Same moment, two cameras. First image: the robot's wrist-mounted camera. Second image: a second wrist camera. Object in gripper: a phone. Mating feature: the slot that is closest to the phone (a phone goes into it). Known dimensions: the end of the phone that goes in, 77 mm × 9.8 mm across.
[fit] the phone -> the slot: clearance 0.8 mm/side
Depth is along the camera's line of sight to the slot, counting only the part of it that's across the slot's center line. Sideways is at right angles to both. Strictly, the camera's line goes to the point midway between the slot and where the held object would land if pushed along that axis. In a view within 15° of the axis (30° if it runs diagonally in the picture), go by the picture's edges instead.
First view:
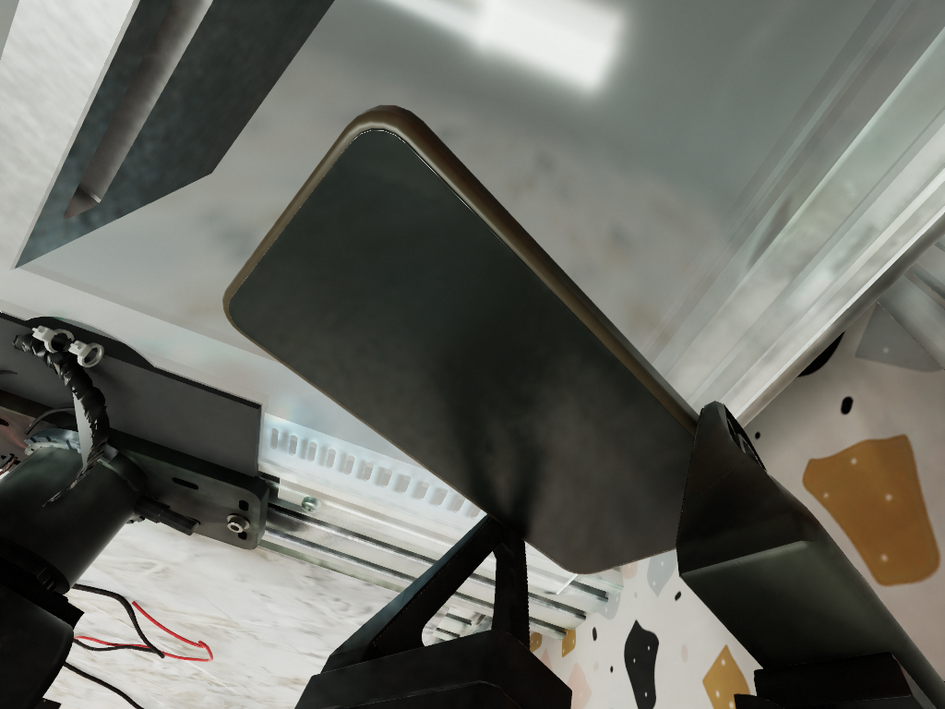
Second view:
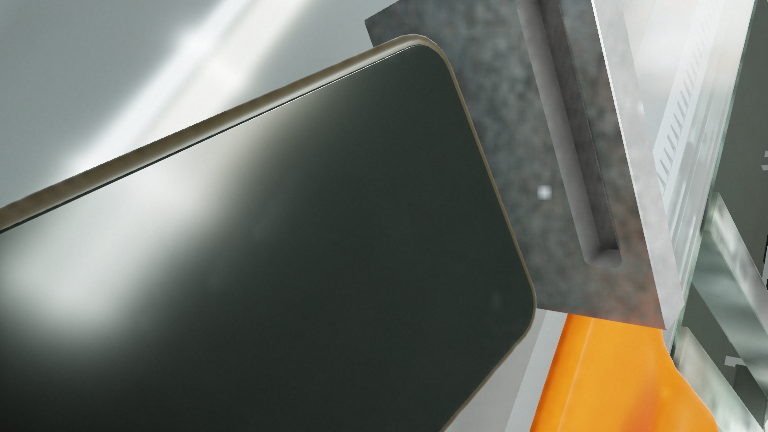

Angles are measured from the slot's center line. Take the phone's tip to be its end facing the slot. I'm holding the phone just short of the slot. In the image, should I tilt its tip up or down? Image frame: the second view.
Down

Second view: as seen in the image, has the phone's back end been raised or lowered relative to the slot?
it's been lowered.

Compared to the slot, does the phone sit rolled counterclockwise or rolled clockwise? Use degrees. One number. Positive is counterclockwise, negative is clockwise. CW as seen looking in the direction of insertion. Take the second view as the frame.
1

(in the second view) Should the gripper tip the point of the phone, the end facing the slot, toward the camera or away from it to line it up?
Away from it

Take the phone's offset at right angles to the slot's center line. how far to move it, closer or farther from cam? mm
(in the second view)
closer, 4.4 mm

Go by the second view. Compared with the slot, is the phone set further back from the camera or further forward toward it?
Further back
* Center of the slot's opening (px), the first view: (144, 92)
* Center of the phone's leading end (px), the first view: (283, 212)
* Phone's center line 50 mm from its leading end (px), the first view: (439, 346)
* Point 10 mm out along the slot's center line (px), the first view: (188, 133)
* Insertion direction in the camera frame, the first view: [-0.66, -0.66, -0.36]
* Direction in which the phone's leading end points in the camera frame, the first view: [-0.70, -0.62, -0.34]
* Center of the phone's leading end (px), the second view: (483, 184)
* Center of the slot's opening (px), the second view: (571, 141)
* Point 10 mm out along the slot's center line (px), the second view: (553, 154)
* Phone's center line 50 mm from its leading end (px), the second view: (326, 306)
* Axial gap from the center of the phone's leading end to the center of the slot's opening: 32.3 mm
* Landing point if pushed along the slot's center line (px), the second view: (551, 138)
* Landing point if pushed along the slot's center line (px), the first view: (160, 94)
